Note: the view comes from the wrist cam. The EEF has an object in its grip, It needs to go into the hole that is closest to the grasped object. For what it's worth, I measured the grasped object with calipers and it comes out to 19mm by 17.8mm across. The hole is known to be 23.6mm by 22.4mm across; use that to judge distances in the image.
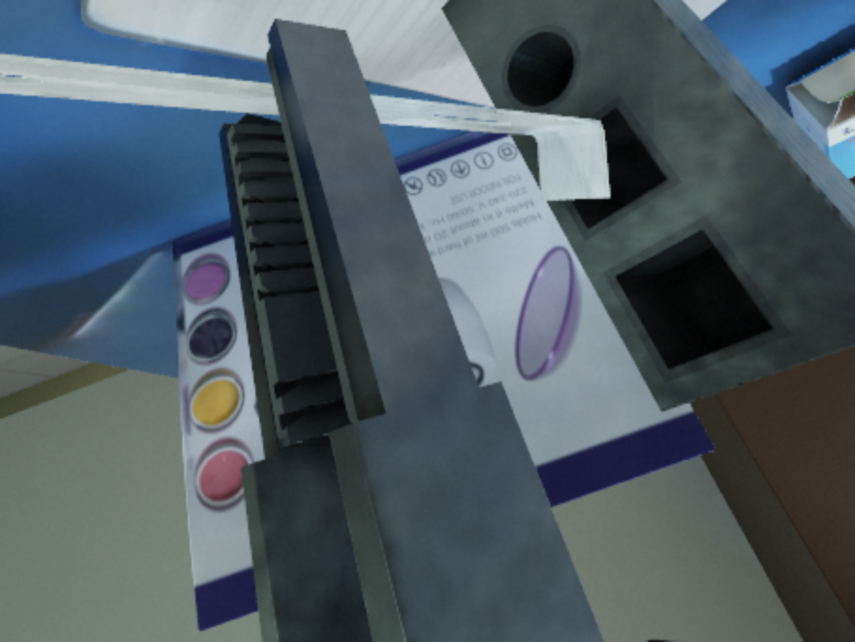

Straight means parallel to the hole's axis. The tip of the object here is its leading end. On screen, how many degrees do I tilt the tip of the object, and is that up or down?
5°, down

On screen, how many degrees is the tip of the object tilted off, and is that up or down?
5°, up

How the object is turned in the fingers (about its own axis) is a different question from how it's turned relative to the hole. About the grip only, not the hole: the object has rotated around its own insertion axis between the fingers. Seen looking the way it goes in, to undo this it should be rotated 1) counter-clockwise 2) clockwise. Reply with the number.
1

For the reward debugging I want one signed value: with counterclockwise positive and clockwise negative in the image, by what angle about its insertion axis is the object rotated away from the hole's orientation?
-30°

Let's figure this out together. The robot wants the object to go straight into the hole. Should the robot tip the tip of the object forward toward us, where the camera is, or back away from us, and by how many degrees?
Back away from us, 6 degrees.

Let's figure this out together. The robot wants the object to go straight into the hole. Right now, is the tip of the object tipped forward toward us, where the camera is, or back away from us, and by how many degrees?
Forward toward us, 6 degrees.
